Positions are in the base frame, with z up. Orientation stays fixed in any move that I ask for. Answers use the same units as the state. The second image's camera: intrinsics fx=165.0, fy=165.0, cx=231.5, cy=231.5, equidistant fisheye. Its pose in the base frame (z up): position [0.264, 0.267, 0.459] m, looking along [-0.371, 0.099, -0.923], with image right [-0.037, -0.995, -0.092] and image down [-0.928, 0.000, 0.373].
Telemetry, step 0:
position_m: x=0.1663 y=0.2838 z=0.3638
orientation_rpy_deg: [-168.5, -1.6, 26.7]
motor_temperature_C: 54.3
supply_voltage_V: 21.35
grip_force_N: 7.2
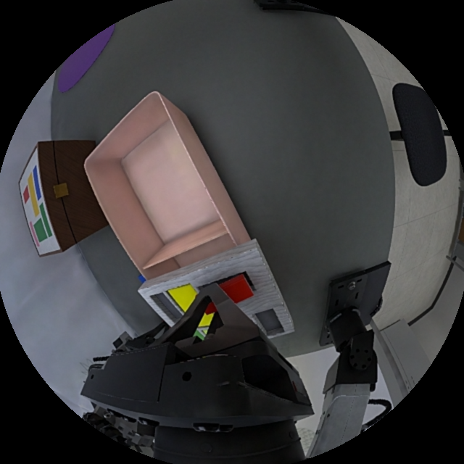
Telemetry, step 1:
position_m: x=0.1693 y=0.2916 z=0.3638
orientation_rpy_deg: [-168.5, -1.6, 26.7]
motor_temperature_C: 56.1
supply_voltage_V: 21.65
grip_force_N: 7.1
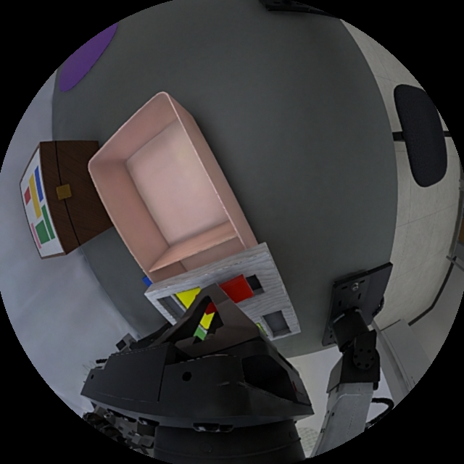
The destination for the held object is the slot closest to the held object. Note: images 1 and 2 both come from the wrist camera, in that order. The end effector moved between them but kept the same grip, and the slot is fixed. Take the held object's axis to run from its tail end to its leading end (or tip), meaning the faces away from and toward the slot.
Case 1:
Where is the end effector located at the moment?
x=0.1693 y=0.2916 z=0.3638
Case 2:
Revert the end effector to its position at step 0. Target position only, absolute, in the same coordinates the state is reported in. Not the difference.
x=0.1663 y=0.2838 z=0.3638
